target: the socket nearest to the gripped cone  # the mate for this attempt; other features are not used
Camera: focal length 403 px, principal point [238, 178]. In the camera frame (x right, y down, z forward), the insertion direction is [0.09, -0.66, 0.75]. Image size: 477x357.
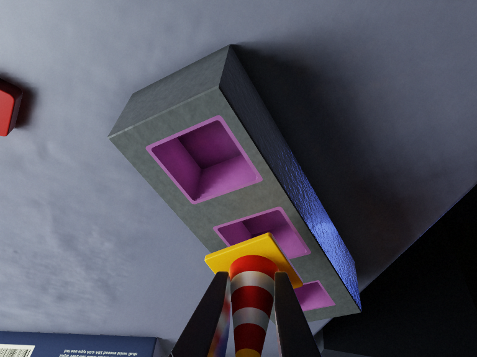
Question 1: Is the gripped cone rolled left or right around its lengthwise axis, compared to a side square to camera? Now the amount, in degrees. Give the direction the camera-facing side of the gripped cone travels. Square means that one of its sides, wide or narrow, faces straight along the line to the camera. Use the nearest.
left, 32 degrees

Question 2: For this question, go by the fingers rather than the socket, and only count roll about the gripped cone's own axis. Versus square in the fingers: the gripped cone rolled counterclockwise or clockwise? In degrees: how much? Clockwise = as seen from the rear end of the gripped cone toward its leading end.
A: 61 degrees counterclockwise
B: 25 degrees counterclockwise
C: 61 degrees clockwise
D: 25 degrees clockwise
B

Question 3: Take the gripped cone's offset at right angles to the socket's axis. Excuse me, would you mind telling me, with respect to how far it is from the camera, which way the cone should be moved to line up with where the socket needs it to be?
Farther from the camera

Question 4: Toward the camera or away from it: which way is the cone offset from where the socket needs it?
Toward

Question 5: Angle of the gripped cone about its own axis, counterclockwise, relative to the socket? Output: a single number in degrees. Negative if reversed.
1

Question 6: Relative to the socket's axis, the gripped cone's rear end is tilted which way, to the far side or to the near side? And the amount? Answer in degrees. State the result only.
near side, 8 degrees

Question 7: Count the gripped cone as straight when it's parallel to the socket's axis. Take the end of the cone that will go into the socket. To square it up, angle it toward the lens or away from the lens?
Toward the lens

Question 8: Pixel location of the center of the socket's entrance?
[262, 240]

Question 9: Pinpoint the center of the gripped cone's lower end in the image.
[254, 268]

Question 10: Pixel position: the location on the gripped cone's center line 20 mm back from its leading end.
[251, 311]

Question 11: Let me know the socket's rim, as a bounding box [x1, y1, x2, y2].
[216, 209, 307, 267]

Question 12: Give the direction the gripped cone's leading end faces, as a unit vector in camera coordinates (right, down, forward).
[0.09, -0.55, 0.83]

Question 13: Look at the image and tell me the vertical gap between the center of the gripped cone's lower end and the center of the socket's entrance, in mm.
20 mm

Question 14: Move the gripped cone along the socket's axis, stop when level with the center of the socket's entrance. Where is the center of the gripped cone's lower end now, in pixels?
[257, 228]
